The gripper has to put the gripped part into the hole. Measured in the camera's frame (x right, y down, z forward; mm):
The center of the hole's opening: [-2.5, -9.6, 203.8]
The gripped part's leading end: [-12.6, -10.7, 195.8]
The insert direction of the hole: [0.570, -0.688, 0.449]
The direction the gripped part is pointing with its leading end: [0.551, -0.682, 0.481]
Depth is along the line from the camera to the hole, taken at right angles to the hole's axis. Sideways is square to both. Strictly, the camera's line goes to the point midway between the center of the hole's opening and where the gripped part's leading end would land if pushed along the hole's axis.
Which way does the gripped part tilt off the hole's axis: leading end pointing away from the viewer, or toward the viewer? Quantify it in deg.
Away, 2°
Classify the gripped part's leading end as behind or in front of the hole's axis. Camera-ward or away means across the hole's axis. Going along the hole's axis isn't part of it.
In front
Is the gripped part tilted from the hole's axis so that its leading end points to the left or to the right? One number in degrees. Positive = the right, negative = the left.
0
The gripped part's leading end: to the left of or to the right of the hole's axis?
Left
